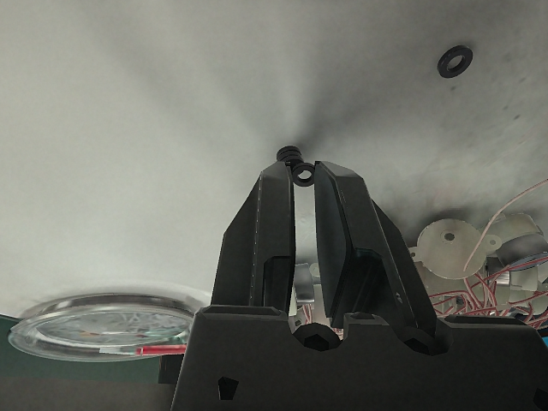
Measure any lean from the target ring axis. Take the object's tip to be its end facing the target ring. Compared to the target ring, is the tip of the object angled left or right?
Right.
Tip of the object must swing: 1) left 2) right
1
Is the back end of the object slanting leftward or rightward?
It slants leftward.
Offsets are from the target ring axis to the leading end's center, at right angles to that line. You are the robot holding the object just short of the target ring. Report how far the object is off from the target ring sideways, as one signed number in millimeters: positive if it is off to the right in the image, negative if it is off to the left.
+3.8 mm
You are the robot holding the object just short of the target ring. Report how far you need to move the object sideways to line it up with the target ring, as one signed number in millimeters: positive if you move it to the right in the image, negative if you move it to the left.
-3.8 mm
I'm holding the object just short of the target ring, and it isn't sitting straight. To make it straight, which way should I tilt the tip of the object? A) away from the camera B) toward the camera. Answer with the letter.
B
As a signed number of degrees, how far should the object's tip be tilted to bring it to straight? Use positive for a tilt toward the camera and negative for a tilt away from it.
+15°
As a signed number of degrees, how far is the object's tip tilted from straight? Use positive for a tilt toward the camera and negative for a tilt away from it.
-15°
